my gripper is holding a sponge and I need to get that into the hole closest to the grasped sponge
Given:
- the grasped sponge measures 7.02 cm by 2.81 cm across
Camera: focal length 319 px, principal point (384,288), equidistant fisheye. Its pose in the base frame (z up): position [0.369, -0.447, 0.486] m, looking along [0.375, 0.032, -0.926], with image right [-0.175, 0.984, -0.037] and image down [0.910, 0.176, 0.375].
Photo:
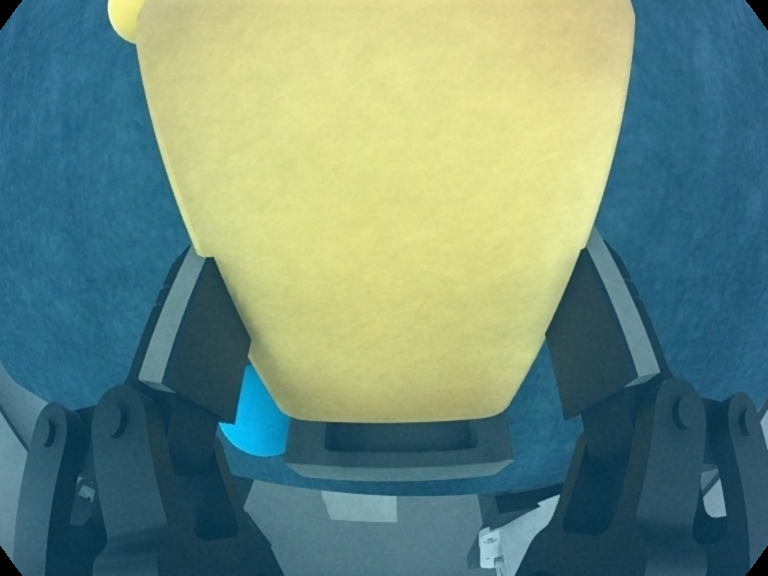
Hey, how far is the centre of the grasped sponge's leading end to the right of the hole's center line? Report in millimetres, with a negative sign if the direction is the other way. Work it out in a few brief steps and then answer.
Leading end at (393,387), hole at (400,422)
Gap along the axis ≈ 49.3 mm
Pushed straight in, it lands at (395,432)
Its miss has a component of 5.2 px left
Scale that way ≈ 2.14 px/mm
Offset = 5.2 / 2.14 = 2.4 mm
So: -2.4

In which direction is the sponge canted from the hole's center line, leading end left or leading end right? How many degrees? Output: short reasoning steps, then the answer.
Leading end at (393,387)
50 mm back along its center line: (391,267)
If it were straight, that would be at (388,278)
The difference has a component of 3.8 px right
At about 4.7 px/mm, that's 3.8 / 4.7 = 0.8 mm
Its tail end leans asin(0.8 / 50) = 1° that way, so its leading end points left
So: 1° left

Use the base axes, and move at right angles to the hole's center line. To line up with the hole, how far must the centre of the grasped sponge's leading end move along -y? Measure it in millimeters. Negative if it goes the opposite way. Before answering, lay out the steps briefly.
Move right ≈ 2.4 mm, along [-0.22, 0.98, -0.02]
Move to the far side ≈ 4.9 mm, along [-0.39, -0.11, -0.91]
y: 2.4 × 0.98 + 4.9 × -0.11 = 1.8 mm
So: -1.8

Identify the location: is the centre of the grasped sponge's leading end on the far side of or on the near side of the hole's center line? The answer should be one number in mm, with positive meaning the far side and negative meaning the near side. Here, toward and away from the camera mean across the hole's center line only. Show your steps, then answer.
Leading end at (393,387), hole at (400,422)
Gap along the axis ≈ 49.3 mm
Pushed straight in, it lands at (395,432)
Its miss has a component of 9.7 px to the near side
Scale that way ≈ 1.96 px/mm
Offset = 9.7 / 1.96 = 4.9 mm
So: -4.9

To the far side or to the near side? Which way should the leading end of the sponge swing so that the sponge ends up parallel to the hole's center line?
far side

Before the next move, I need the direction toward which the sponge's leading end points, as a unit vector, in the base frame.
[0.92, 0.18, -0.34]

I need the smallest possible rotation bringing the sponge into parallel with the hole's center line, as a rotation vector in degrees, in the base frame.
[-1, 4, 1]

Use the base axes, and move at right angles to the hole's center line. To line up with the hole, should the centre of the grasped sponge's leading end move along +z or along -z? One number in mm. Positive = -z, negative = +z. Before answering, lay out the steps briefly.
Move right ≈ 2.4 mm, along [-0.22, 0.98, -0.02]
Move to the far side ≈ 4.9 mm, along [-0.39, -0.11, -0.91]
z: 2.4 × -0.02 + 4.9 × -0.91 = -4.5 mm
So: 4.5

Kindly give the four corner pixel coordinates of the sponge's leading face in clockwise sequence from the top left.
(306,354), (479,351), (493,418), (294,421)

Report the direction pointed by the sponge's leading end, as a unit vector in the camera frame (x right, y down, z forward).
[0.03, 0.75, 0.66]

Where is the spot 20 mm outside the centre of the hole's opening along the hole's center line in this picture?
(400,407)

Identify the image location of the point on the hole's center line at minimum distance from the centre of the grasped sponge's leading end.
(400,374)

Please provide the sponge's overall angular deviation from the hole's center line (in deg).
4
